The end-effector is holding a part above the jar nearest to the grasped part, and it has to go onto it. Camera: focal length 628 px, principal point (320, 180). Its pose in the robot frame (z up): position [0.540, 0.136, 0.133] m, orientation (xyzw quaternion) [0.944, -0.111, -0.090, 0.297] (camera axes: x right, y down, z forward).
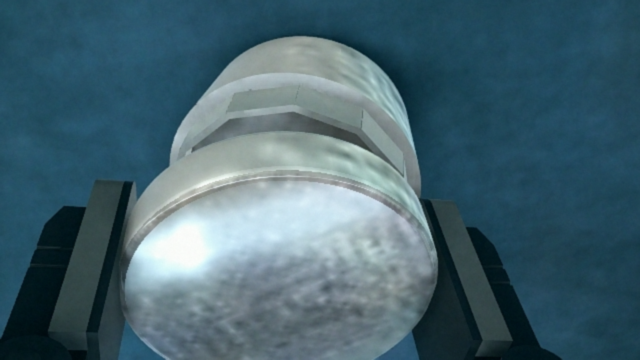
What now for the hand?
Tilt the part's tail end 12 deg left, pivoting on its leading end. Then push it straight on.
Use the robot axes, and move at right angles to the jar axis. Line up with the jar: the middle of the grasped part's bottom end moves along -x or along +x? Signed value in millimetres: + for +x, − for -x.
0.2
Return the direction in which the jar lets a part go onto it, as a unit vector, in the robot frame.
[0.00, 0.00, -1.00]
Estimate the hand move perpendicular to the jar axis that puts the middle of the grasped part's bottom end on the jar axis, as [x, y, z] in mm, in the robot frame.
[0.2, 0.2, 0.0]
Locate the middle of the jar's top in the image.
(288, 212)
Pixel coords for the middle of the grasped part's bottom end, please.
(278, 250)
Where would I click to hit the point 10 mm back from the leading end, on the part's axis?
(281, 290)
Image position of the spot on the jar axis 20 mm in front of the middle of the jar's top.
(271, 281)
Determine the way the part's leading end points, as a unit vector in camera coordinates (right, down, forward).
[-0.09, -0.63, 0.77]
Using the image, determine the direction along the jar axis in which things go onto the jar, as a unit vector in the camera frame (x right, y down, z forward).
[0.10, -0.58, 0.81]
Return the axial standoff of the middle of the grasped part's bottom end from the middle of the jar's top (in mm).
11.3 mm
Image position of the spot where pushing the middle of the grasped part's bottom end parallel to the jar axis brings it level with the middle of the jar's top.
(287, 213)
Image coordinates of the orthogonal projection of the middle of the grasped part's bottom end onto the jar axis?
(279, 249)
